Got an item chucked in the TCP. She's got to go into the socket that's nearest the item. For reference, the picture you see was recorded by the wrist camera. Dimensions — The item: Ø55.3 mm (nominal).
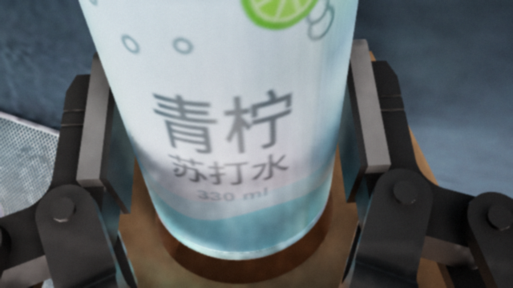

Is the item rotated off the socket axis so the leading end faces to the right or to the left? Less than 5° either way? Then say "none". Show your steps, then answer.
Leading end at (241, 182)
50 mm back along its center line: (229, 63)
If it were straight, that would be at (223, 52)
The difference has a component of 4.0 px to the right
At about 4.17 px/mm, that's 4.0 / 4.17 = 1.0 mm
Its back end leans asin(1.0 / 50) = 1° that way, so its leading end points to the left
Final answer: none

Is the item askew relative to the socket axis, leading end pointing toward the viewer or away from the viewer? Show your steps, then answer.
If it were straight, the item would be seen about 40° from end-on
It's seen about 34° from end-on
Its back end leans 40 - 34 = 6° toward the viewer, so its leading end points away from the viewer
Final answer: Away

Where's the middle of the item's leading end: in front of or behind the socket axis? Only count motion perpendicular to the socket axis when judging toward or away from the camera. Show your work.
Leading end at (241, 182), socket at (243, 202)
Gap along the axis ≈ 6.0 mm
Pushed straight in, it lands at (242, 193)
Its miss has a component of 9.1 px away from the viewer
Scale that way ≈ 2.48 px/mm
Offset = 9.1 / 2.48 = 3.7 mm
Final answer: Behind

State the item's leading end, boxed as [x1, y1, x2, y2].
[154, 117, 328, 261]

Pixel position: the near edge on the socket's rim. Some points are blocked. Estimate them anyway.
(254, 282)

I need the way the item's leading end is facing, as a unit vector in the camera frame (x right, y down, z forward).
[0.03, 0.62, 0.78]

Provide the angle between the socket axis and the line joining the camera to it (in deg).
37°

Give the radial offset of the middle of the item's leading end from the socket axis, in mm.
3.7 mm
